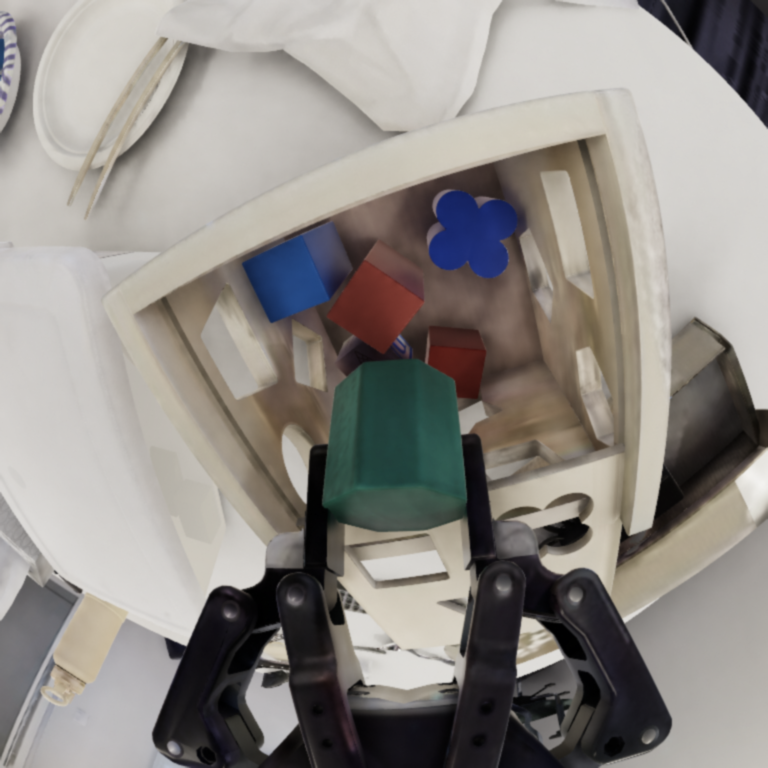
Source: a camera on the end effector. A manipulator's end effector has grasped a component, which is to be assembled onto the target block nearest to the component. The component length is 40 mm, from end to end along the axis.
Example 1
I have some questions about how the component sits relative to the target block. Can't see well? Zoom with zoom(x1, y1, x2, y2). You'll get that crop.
zoom(160, 200, 590, 630)
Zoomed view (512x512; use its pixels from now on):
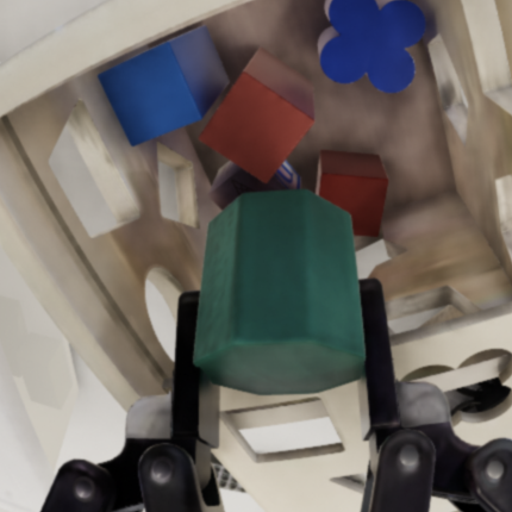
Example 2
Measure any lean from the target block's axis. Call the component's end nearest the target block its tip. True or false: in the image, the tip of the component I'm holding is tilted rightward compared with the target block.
False
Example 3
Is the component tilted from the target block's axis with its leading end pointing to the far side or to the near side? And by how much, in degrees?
near side, 21°
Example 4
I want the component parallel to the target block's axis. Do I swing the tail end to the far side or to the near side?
near side
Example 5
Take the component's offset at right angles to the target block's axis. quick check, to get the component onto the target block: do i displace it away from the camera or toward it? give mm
toward the camera, 14.6 mm
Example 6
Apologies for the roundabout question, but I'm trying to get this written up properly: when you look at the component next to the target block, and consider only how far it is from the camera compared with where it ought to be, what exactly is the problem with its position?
It's too far from the camera
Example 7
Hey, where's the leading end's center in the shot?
(281, 235)
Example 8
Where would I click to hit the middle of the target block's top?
(254, 130)
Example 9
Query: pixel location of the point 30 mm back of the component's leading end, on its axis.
(281, 336)
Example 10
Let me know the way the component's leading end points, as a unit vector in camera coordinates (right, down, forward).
[0.02, -0.79, 0.62]
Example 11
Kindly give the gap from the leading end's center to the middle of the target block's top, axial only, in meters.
0.0391 m
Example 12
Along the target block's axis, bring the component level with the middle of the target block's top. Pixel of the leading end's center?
(287, 177)
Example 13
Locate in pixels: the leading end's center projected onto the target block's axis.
(238, 177)
